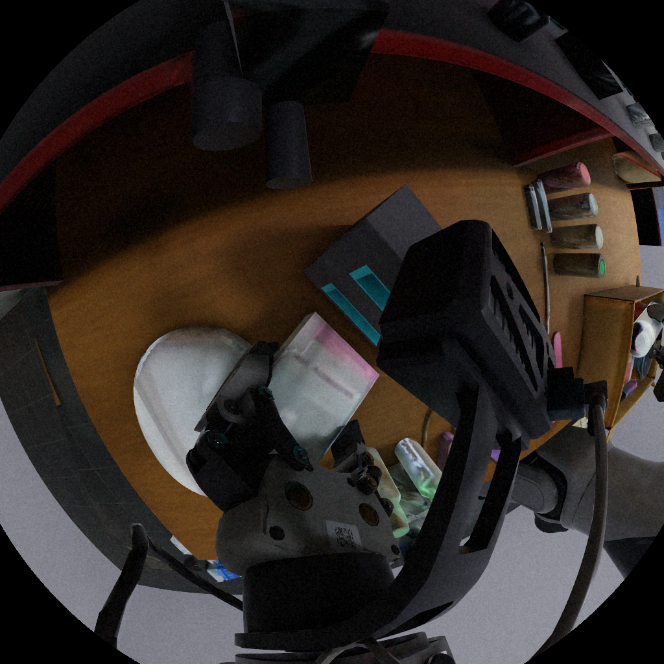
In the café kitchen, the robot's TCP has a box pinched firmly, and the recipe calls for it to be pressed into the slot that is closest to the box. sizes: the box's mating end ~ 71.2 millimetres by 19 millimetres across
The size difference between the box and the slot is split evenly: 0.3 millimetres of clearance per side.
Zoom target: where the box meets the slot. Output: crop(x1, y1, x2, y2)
crop(220, 230, 440, 450)
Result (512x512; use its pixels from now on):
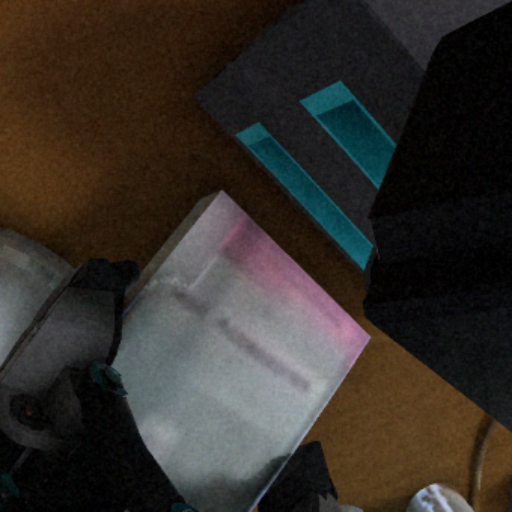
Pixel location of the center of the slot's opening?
(330,218)
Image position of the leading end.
(287,269)
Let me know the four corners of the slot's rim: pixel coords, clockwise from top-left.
(248,145), (269,136), (410,290), (380,287)
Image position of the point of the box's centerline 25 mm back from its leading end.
(242,328)
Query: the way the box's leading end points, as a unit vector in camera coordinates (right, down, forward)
[0.59, -0.73, 0.35]
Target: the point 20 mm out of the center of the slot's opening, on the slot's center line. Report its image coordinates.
(293,262)
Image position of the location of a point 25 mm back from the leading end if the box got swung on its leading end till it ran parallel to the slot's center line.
(238,326)
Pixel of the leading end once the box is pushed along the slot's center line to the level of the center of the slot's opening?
(329,219)
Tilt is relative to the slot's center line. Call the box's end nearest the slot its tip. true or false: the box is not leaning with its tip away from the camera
false
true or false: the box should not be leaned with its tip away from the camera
true
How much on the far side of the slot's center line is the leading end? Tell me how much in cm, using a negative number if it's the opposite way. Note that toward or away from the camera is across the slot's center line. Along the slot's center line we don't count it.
0.19
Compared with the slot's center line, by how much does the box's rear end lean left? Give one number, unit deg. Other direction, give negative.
-3.0
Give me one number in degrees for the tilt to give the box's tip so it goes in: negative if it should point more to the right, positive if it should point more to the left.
-3.0°
